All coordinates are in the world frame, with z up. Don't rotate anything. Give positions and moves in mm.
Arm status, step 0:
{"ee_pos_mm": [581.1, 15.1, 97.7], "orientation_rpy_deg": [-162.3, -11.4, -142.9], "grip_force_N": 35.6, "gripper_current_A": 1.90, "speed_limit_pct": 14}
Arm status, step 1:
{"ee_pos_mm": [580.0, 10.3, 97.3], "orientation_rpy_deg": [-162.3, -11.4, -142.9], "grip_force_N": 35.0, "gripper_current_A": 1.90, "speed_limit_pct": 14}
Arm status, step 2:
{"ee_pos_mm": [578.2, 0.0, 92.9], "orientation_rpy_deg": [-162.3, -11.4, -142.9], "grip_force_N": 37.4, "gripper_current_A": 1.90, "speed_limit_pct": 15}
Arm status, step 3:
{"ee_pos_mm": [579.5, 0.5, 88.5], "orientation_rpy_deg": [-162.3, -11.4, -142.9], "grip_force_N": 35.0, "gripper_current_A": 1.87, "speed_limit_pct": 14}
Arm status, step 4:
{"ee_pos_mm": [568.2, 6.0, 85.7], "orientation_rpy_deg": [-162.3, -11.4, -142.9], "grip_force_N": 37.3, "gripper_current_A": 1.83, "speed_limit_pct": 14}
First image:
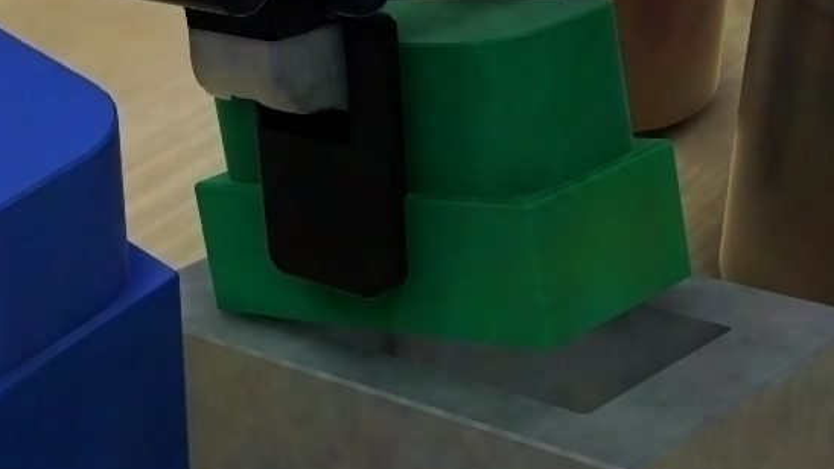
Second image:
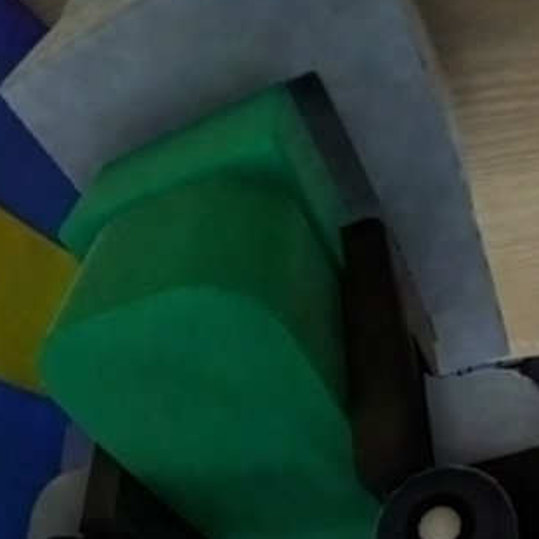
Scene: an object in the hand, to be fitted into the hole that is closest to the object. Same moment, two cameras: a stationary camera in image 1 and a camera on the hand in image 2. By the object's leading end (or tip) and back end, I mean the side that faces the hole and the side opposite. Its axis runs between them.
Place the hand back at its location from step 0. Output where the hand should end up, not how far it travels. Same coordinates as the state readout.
[581.1, 15.1, 97.7]
